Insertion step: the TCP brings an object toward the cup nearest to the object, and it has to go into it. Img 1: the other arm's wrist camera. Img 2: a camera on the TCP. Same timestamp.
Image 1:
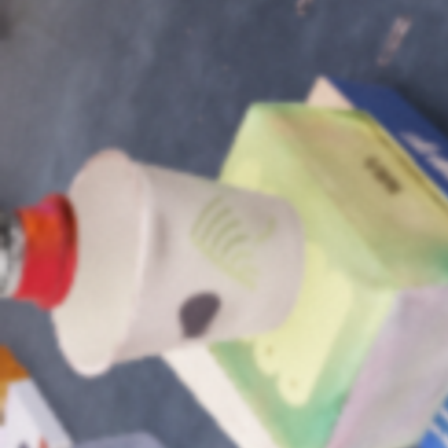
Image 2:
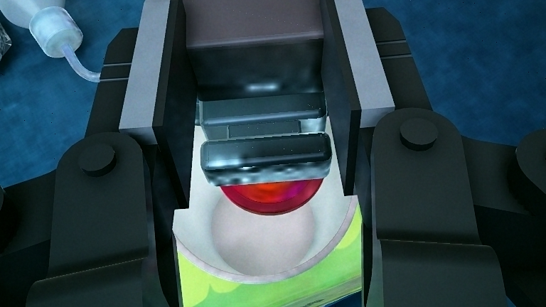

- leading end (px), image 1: (59, 250)
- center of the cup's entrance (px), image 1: (94, 262)
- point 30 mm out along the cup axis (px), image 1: (23, 264)
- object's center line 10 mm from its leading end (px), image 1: (35, 252)
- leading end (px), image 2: (270, 163)
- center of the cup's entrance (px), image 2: (256, 177)
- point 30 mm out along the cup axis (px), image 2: (250, 149)
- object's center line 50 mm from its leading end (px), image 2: (261, 89)
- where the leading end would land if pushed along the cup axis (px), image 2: (272, 175)
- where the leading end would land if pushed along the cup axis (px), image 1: (90, 250)
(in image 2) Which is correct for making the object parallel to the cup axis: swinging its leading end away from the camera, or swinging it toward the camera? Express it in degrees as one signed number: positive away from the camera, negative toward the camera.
+3
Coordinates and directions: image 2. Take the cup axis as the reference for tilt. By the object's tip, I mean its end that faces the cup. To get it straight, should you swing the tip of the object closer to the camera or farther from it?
farther
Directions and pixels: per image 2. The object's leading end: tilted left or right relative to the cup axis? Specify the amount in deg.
0°
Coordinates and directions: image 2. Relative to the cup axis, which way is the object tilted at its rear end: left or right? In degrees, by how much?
0°
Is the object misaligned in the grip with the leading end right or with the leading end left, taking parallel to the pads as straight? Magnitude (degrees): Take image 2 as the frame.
0°
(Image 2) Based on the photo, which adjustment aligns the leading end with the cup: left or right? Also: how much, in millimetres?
left, 5.6 mm
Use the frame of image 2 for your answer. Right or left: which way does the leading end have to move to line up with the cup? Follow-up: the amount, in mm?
left, 5.6 mm
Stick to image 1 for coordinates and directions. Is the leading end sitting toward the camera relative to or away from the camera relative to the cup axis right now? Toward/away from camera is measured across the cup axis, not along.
away
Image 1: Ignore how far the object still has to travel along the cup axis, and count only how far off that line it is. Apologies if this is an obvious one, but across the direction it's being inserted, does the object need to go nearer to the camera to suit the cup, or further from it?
nearer
